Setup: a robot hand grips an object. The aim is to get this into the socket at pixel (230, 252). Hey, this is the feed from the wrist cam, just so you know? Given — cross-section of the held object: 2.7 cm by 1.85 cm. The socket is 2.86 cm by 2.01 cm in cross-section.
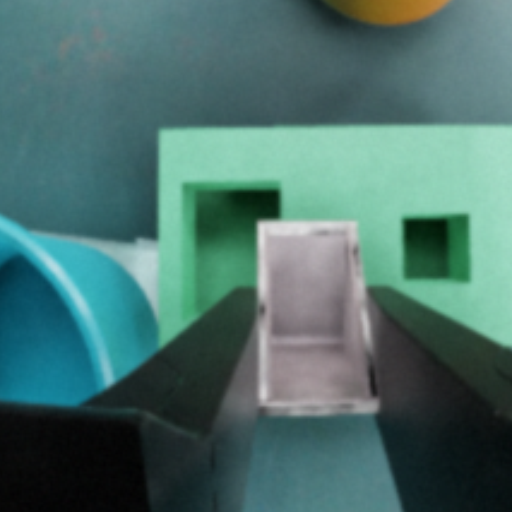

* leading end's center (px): (305, 288)
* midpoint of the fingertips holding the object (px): (301, 315)
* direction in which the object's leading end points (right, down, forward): [0.01, -0.04, 1.00]
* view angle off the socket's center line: 5°
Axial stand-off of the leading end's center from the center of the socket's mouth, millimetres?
Hard to tell from nearly end-on: probably 0 to 12 mm. A side view would help.
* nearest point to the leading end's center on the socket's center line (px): (229, 252)
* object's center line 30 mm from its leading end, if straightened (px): (310, 301)
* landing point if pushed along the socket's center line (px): (305, 286)
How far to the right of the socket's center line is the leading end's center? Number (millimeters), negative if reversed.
14.8
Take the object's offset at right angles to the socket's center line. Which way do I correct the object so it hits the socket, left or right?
left
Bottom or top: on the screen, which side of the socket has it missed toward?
bottom
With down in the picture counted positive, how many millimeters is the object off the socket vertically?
6.9 mm
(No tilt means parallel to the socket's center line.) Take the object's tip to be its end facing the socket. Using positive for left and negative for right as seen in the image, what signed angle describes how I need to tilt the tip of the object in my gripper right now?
-3°
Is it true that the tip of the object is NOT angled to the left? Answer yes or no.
no
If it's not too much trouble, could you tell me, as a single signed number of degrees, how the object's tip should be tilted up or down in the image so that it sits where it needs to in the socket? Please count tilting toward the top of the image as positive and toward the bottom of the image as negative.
-9°
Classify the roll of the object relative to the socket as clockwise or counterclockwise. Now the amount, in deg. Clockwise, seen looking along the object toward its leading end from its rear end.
0°
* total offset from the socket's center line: 16.4 mm
